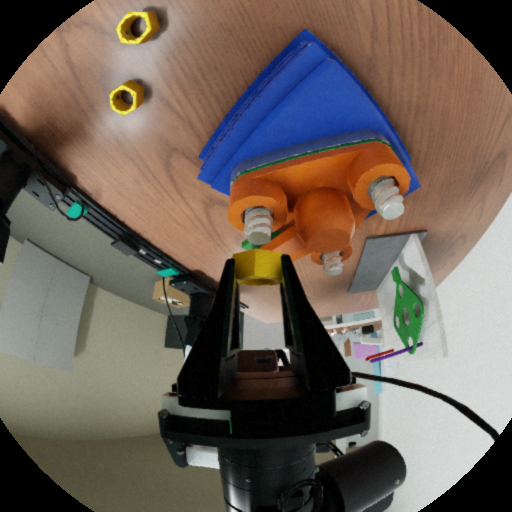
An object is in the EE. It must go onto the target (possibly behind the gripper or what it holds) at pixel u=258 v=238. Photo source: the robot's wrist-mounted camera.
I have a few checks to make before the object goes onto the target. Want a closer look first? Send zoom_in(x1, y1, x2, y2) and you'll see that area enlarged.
zoom_in(210, 210, 310, 310)
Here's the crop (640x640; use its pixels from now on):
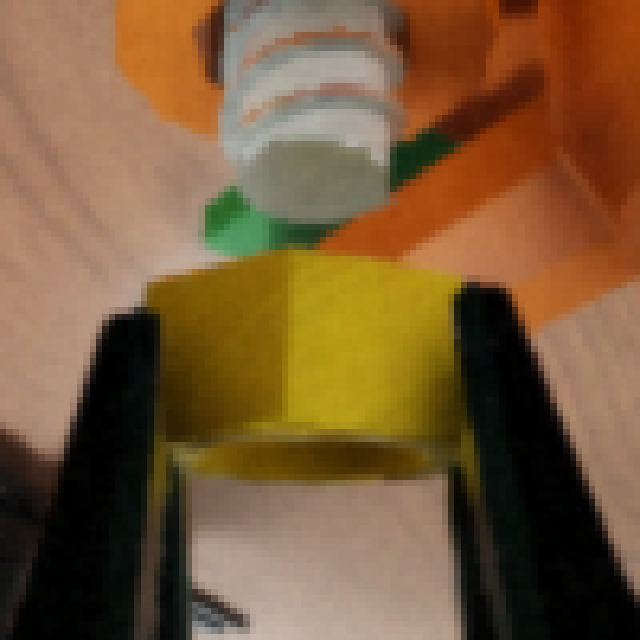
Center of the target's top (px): [312, 183]
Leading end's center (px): [310, 301]
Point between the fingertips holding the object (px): [306, 322]
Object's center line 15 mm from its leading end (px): [309, 451]
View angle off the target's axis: 56°
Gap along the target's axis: 14 mm
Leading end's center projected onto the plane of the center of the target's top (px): [311, 185]
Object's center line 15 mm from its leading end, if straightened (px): [310, 442]
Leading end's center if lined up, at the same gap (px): [311, 300]

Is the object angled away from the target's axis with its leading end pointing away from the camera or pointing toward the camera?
Toward
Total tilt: 12°
